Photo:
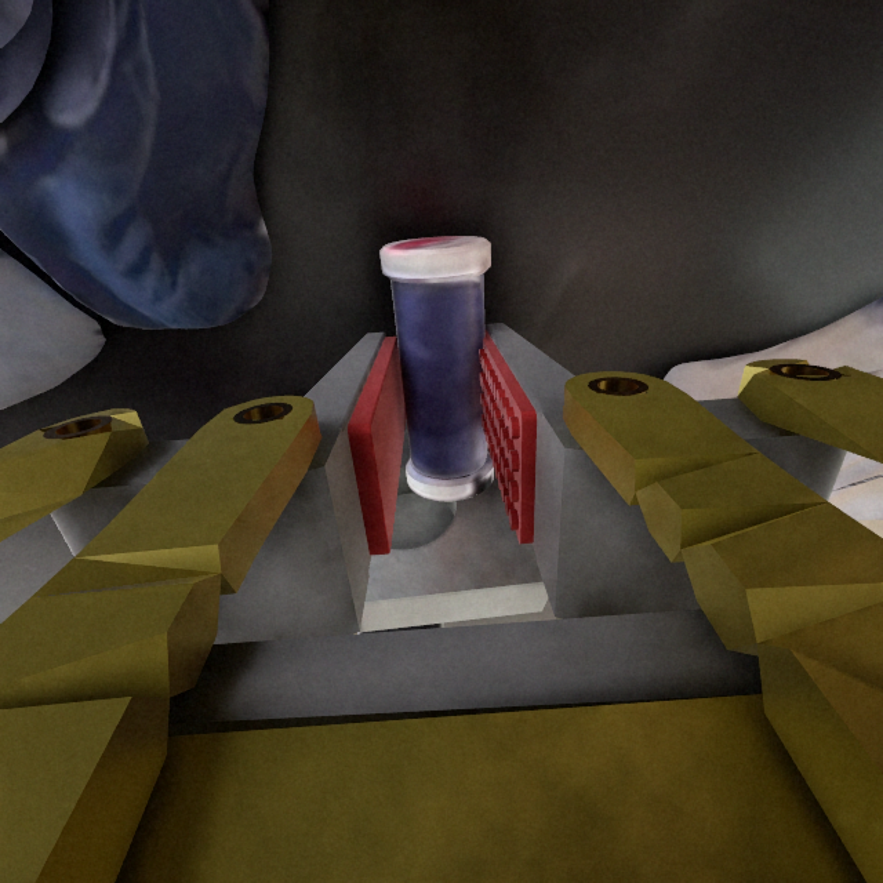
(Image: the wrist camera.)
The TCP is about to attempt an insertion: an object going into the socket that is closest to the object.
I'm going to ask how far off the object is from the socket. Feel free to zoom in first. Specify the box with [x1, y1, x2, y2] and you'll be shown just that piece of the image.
[230, 160, 730, 660]
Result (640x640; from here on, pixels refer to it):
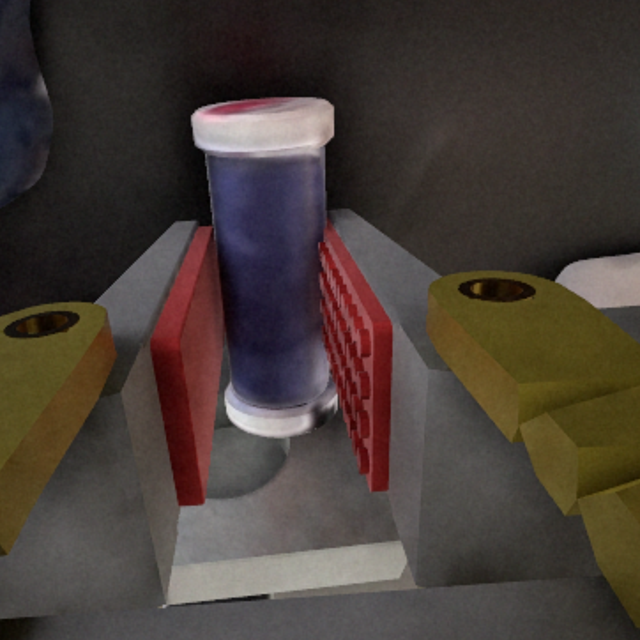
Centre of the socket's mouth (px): x=224, y=442
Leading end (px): x=282, y=408
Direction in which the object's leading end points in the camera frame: [0.06, 0.85, 0.53]
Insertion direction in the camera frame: [0.04, 0.60, 0.80]
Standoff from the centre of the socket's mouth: 4.4 mm
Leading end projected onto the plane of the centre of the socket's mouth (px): x=282, y=419
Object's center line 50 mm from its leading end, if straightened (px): x=272, y=212
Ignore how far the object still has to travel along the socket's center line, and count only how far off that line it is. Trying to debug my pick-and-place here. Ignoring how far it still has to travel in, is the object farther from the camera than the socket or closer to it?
Farther
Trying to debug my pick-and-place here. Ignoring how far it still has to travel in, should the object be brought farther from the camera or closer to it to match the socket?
Closer
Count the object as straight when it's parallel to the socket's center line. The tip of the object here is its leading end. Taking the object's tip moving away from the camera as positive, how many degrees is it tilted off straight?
-21°
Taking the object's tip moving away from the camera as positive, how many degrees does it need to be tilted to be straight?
21°
